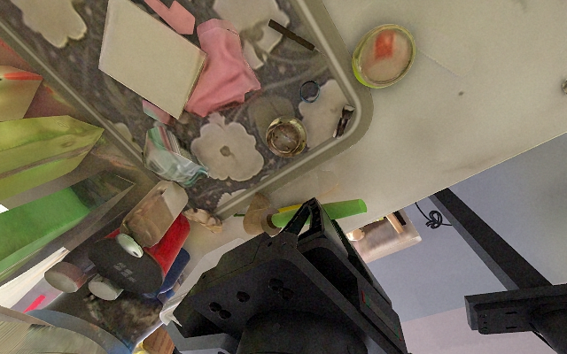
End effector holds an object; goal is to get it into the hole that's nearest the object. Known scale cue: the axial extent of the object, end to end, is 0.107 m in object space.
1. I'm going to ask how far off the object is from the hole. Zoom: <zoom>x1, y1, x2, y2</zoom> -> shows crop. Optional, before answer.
<zoom>230, 170, 330, 270</zoom>
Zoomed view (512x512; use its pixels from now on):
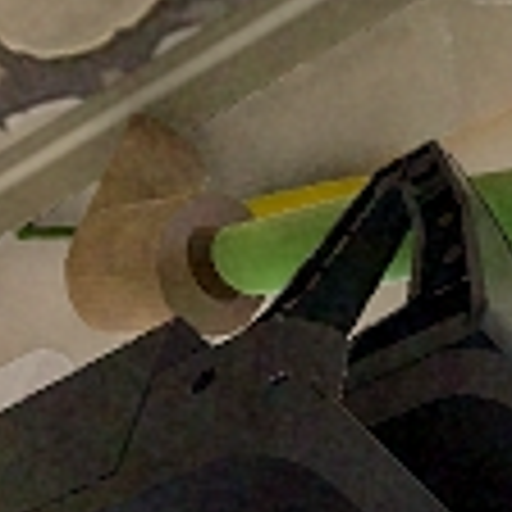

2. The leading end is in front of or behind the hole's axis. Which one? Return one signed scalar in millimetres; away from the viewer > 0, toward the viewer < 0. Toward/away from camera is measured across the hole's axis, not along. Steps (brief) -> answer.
Leading end at (231, 262), hole at (215, 263)
Gap along the axis ≈ 5.0 mm
Pushed straight in, it lands at (217, 263)
Its miss has a component of 1.7 px away from the viewer
Scale that way ≈ 3.81 px/mm
Offset = 1.7 / 3.81 = 0.4 mm
Answer: +0.4

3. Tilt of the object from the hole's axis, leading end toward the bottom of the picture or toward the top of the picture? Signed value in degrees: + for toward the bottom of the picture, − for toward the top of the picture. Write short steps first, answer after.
Leading end at (231, 262)
50 mm back along its center line: (394, 234)
If it were straight, that would be at (406, 249)
The difference has a component of 16.0 px toward the top of the picture
At about 5.82 px/mm, that's 16.0 / 5.82 = 2.7 mm
Its rear end leans asin(2.7 / 50) = 3° that way, so its leading end points toward the bottom of the picture
Answer: +3

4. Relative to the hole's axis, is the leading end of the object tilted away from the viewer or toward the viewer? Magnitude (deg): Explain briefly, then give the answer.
If it were straight, the object would be seen about 37° from end-on
It's seen about 35° from end-on
Its rear end leans 37 - 35 = 2° toward the viewer, so its leading end points away from the viewer
Answer: 2° away
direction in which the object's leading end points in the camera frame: [-0.59, 0.26, 0.76]
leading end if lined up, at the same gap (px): (230, 262)
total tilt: 4°
